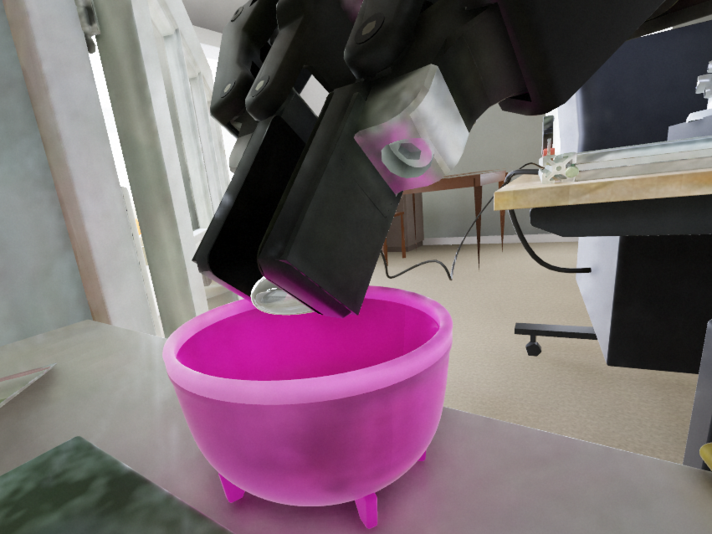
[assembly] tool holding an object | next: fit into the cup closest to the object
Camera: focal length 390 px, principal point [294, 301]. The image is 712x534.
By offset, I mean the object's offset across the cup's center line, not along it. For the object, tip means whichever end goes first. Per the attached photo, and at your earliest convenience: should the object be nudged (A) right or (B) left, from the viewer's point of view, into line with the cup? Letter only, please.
A
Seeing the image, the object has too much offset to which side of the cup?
The left
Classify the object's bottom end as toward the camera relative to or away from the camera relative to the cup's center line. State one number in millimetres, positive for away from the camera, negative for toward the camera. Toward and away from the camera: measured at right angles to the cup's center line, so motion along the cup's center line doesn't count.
-0.1
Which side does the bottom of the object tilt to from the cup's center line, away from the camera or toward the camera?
Toward
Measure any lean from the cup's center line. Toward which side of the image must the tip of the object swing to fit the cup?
Right
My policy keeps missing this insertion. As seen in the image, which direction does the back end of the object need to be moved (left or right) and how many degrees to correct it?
Left, 1.5 degrees
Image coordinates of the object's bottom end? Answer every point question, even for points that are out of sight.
[299, 305]
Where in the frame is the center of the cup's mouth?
[304, 320]
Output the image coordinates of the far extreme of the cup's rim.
[299, 290]
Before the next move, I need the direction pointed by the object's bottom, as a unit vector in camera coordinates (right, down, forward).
[0.11, 0.97, 0.22]
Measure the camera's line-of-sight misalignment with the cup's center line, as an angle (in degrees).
72.1°
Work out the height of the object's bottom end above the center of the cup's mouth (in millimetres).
3.3 mm
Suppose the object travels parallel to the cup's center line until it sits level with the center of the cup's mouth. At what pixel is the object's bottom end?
[301, 320]
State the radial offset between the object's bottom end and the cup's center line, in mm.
0.7 mm
